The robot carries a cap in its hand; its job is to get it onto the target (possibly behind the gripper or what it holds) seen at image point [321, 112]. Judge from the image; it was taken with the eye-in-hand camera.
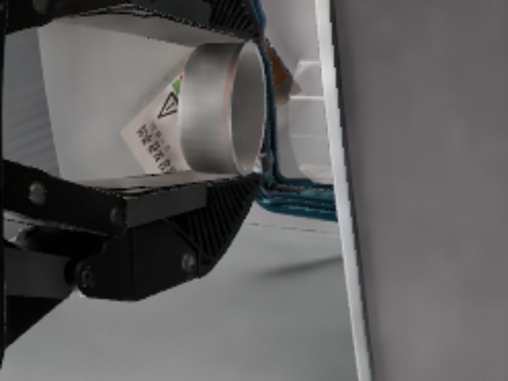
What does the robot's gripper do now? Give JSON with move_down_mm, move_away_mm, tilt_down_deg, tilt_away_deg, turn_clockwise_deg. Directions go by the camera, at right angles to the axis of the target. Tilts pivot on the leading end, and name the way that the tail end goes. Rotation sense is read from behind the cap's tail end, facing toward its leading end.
{"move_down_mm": 0.4, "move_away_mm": -22.9, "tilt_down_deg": 0, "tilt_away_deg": 16, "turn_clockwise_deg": 0}
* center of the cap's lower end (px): (249, 109)
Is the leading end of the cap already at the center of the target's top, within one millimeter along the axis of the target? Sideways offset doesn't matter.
no
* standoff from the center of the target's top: 34.4 mm
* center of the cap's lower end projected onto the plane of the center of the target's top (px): (356, 111)
